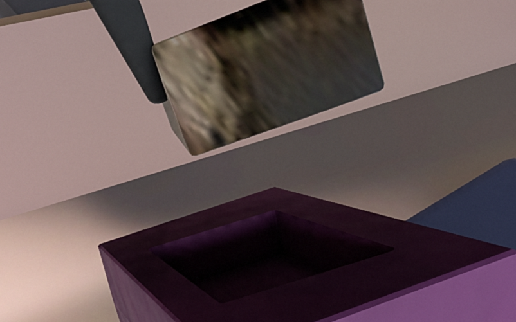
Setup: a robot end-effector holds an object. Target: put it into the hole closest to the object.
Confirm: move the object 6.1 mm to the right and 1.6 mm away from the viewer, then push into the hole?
No. That move goes the wrong way. Swing the object's tail end 6° to the right, pivoting on its leading end. Turn it 16° anticlockwise, as seen from its tail end. Move the object 6.1 mm to the left and 1.6 mm away from the viewer. Then guide it straight in.
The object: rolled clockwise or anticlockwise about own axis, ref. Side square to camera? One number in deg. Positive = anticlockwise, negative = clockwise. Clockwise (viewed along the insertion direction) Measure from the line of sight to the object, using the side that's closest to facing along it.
10
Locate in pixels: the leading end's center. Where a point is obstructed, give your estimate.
(259, 116)
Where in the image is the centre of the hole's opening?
(253, 249)
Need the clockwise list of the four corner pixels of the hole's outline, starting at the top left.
(147, 249), (272, 207), (396, 248), (227, 308)
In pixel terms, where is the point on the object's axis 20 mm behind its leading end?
(229, 14)
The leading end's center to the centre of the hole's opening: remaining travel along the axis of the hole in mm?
27.6 mm
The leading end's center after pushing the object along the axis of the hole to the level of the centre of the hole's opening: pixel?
(283, 246)
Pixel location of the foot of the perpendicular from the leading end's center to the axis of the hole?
(228, 122)
